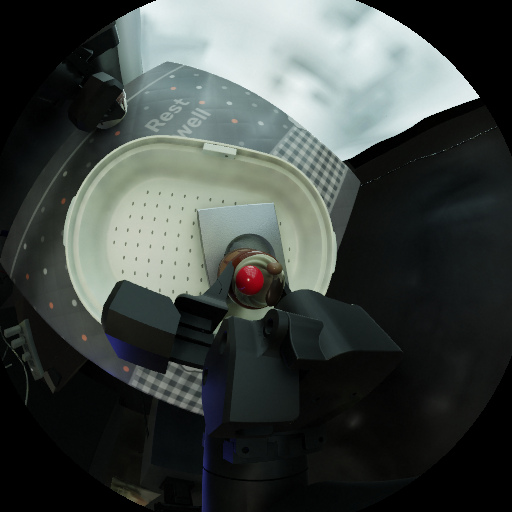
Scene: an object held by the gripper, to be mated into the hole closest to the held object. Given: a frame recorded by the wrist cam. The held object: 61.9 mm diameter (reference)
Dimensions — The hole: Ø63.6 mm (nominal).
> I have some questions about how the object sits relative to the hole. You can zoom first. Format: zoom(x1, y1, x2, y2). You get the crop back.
zoom(180, 190, 340, 350)
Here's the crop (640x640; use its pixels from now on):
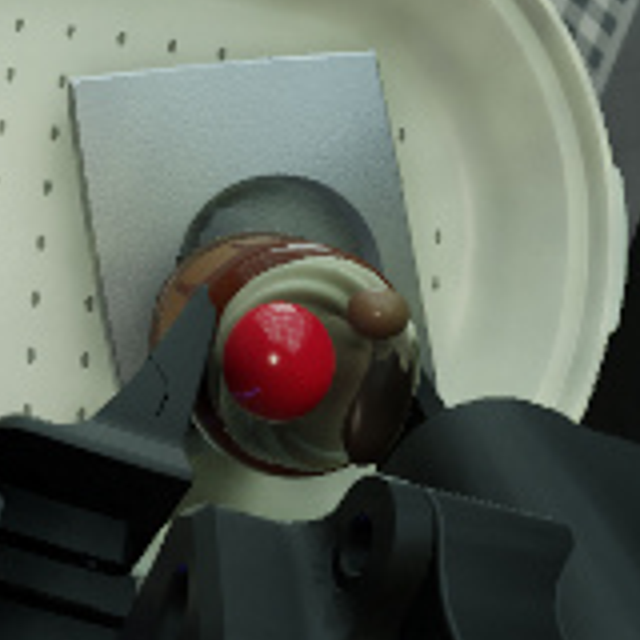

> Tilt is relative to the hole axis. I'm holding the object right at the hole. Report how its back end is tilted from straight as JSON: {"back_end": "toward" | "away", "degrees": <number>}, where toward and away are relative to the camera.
{"back_end": "toward", "degrees": 2}

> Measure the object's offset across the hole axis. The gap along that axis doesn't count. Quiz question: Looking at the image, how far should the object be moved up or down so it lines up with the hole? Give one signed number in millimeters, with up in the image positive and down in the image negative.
+16.3 mm

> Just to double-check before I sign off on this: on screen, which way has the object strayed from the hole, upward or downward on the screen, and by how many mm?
Downward, 16.3 mm

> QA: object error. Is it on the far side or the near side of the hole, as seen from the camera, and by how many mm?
Near side, 9.3 mm

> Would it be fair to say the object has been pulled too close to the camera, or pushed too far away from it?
pulled

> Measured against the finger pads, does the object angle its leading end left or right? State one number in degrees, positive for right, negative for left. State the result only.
0

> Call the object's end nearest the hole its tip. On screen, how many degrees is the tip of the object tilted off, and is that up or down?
5°, up

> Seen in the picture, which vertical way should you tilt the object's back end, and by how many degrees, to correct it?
Up, 5°

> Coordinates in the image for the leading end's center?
[258, 340]

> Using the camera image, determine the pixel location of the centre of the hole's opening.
[284, 282]

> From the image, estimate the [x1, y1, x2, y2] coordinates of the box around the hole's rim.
[175, 174, 383, 391]

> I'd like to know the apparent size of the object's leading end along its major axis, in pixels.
220 px

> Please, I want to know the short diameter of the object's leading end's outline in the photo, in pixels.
210 px

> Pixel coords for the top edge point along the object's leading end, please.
[257, 228]

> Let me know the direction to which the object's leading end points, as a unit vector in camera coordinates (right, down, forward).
[-0.30, -0.02, 0.95]

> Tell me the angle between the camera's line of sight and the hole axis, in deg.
18°

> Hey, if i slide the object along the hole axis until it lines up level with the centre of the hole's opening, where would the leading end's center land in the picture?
[255, 339]

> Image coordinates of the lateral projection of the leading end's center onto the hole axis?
[288, 281]
